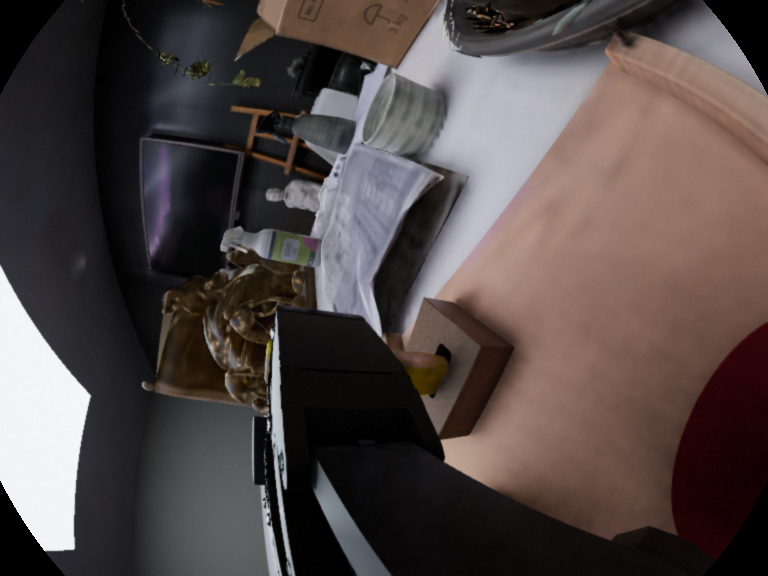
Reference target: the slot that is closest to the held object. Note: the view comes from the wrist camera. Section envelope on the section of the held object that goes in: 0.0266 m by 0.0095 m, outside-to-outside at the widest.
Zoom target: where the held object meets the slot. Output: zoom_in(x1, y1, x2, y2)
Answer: zoom_in(370, 310, 500, 440)
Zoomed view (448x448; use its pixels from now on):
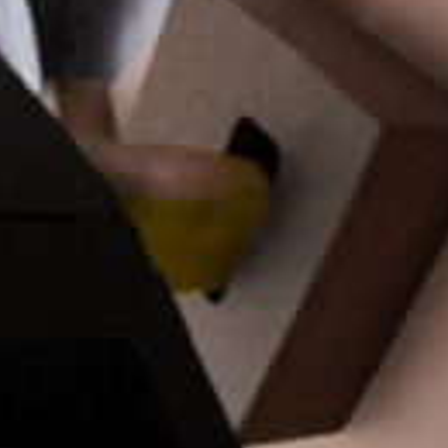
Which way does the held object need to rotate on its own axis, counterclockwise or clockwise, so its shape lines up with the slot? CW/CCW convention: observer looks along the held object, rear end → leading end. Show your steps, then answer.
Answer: Across its leading end, its midline runs from (217, 275) to (268, 171)
Matched to the slot, that would run from (220, 280) to (264, 166)
So it's rolled about 7° clockwise
So: counterclockwise
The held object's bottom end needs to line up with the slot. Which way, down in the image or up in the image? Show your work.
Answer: Leading end at (242, 225), slot at (229, 211)
Gap along the axis ≈ 0.8 mm
Pushed straight in, it lands at (245, 225)
Its miss has a component of 14.1 px down in the image
Scale that way ≈ 6.11 px/mm
Offset = 14.1 / 6.11 = 2.3 mm
So: up
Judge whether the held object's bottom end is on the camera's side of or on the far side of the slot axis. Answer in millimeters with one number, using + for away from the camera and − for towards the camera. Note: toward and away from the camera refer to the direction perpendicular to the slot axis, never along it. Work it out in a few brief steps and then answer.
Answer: Leading end at (242, 225), slot at (229, 211)
Gap along the axis ≈ 0.8 mm
Pushed straight in, it lands at (245, 225)
Its miss has a component of 16.9 px towards the camera
Scale that way ≈ 3.61 px/mm
Offset = 16.9 / 3.61 = 4.7 mm
So: -4.7
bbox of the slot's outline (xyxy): [179, 108, 285, 311]
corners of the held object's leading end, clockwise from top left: (256, 154), (280, 189), (227, 293), (207, 257)
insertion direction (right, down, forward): [0.90, 0.16, 0.40]
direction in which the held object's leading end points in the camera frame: [0.93, 0.13, 0.35]
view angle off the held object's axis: 57°
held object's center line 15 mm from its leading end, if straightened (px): (162, 225)
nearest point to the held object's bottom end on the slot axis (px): (225, 211)
